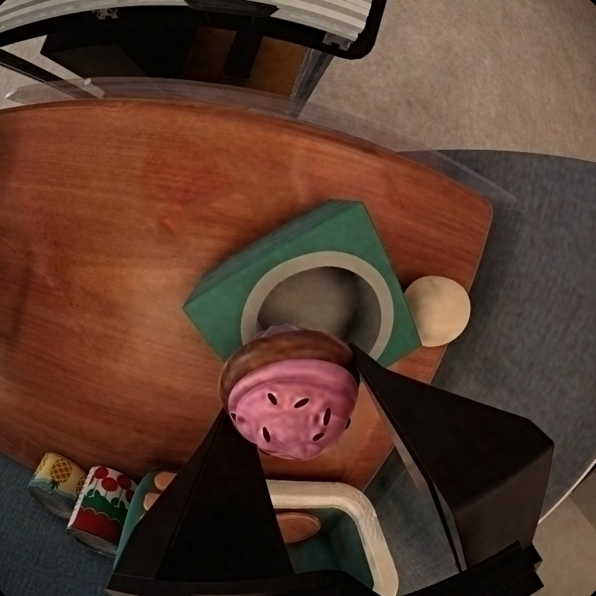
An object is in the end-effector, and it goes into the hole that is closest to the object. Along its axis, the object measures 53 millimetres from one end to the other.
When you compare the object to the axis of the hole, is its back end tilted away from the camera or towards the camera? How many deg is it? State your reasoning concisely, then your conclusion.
If it were straight, the object would be seen about 31° from end-on
It's seen about 41° from end-on
Its back end leans 41 - 31 = 10° away from the camera, so its leading end points towards the camera
Answer: 10° away
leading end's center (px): (282, 347)
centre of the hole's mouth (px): (321, 328)
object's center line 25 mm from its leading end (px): (291, 391)
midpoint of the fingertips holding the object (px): (295, 384)
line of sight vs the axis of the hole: 29°
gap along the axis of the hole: 4.5 mm
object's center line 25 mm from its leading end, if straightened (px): (289, 382)
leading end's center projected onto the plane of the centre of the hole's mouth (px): (281, 342)
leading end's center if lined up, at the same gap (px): (323, 333)
